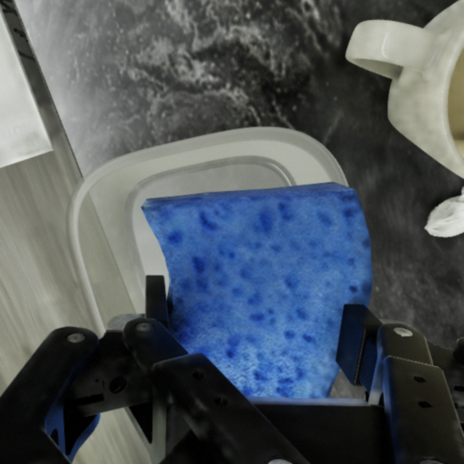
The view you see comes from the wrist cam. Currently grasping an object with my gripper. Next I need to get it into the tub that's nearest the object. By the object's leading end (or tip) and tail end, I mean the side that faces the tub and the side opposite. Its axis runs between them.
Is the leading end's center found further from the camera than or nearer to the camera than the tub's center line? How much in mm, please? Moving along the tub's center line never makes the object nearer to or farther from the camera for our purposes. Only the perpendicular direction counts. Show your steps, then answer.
Leading end at (240, 331), tub at (210, 277)
Gap along the axis ≈ 97.4 mm
Pushed straight in, it lands at (243, 246)
Its miss has a component of 35.6 px nearer to the camera
Scale that way ≈ 1.47 px/mm
Offset = 35.6 / 1.47 = 24.2 mm
Final answer: 24.2 mm nearer
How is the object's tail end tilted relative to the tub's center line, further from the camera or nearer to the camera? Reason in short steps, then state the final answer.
Leading end at (240, 331)
20 mm back along its center line: (250, 358)
If it were straight, that would be at (240, 361)
The difference has a component of 3.7 px nearer to the camera
At about 2.36 px/mm, that's 3.7 / 2.36 = 1.6 mm
Its tail end leans asin(1.6 / 20) = 5° that way, so its leading end points further from the camera
Final answer: nearer
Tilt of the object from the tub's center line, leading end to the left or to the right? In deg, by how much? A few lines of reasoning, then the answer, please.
Leading end at (240, 331)
20 mm back along its center line: (250, 358)
If it were straight, that would be at (240, 361)
The difference has a component of 9.8 px to the right
At about 2.87 px/mm, that's 9.8 / 2.87 = 3.4 mm
Its tail end leans asin(3.4 / 20) = 10° that way, so its leading end points to the left
Final answer: 10 deg left
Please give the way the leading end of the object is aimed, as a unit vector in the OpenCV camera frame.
[0.02, -0.27, 0.96]
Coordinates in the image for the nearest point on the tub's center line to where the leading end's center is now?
(191, 373)
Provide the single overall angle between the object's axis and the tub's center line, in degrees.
11
